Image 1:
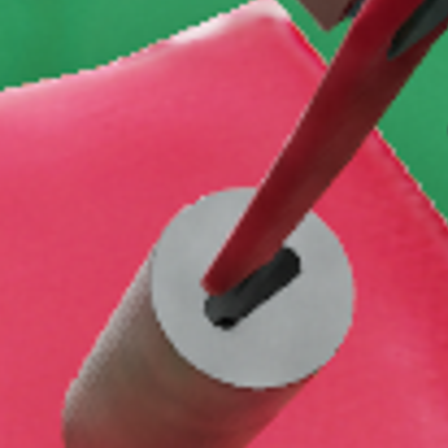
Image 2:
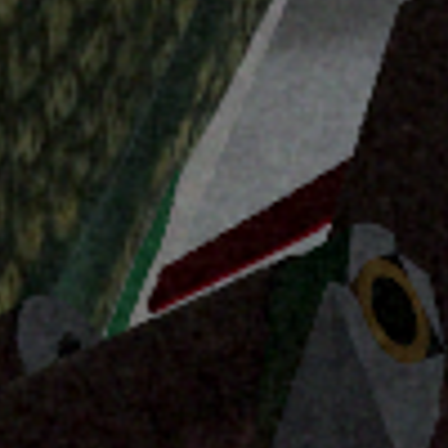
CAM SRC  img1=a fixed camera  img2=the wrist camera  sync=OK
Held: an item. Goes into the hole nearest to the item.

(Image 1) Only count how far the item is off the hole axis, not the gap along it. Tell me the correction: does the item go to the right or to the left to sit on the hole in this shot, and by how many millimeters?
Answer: To the right, 3.6 millimeters
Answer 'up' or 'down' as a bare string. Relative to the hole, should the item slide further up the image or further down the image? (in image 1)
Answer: up
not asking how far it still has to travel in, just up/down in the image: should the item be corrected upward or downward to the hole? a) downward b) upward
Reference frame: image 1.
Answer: b
